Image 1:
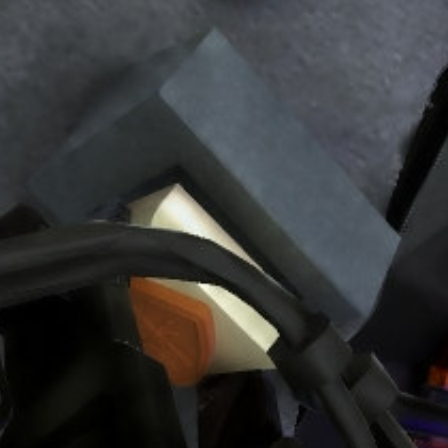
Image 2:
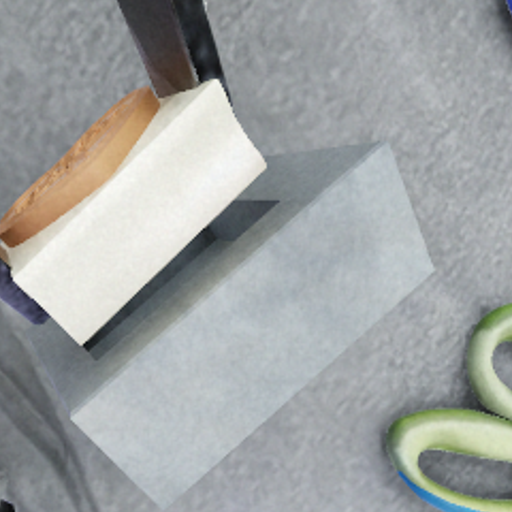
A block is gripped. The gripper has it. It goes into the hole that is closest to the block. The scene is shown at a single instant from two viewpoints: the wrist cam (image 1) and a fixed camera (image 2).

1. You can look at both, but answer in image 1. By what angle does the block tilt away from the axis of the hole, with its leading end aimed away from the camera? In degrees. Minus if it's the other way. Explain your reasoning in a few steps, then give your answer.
If it were straight, the block would be seen about 58° from end-on
It's seen about 59° from end-on
Its back end leans 59 - 58 = 1° farther from the camera, so its leading end points closer to the camera
=> -1
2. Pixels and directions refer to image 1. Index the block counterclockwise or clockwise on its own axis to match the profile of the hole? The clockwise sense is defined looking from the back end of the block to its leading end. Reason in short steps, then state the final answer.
Across its leading end, its midline runs from (120, 206) to (240, 324)
Matched to the hole, that would run from (117, 207) to (244, 324)
So it's rolled about 3° clockwise
=> Counterclockwise
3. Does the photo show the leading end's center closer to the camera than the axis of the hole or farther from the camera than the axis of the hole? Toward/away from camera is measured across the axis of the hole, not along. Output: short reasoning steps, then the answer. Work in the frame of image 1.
Image 1: leading end at (182, 267), hole at (187, 254)
Image 2: leading end at (140, 242), hole at (152, 267)
Let g be the gap along the axis, d the offset away from image 1's camera, and s the offset to the right in image 1
s ≈ 0.9 mm
In image 1 it looks 3.9 mm out along the axis: 0.84 g + 0.54 d = 3.9
In image 2 it looks 1.2 mm across the axis (right is positive): -0.52 d - 0.85 s = 1.2
Solving: g = 7.1 mm, d = -3.8 mm
=> Closer
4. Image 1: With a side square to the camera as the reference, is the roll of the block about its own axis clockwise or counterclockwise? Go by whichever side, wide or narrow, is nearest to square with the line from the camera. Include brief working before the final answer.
Across its leading end, its midline runs from (120, 206) to (240, 324)
Square to the camera, that would run from (104, 222) to (262, 313)
So it's rolled about 27° clockwise
=> Clockwise
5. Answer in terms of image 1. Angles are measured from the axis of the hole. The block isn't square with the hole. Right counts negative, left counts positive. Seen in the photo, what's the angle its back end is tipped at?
-4°
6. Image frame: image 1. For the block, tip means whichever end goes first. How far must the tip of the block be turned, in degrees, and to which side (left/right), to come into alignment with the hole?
4 degrees, right
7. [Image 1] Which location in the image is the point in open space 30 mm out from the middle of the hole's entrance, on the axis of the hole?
(134, 333)
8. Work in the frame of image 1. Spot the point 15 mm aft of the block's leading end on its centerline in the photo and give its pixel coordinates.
(159, 309)
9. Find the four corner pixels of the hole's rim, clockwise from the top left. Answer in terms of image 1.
(84, 214), (178, 162), (306, 299), (195, 327)
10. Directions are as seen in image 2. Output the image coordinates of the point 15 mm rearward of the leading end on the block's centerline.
(96, 186)
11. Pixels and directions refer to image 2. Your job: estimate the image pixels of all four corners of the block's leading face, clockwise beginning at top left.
(50, 295), (185, 164), (268, 166), (81, 347)
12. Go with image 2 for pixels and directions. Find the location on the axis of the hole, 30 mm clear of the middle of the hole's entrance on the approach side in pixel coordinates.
(70, 152)
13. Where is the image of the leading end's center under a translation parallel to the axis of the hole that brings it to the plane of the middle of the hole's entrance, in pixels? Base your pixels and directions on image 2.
(158, 267)
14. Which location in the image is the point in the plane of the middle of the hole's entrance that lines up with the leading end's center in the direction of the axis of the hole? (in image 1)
(194, 249)
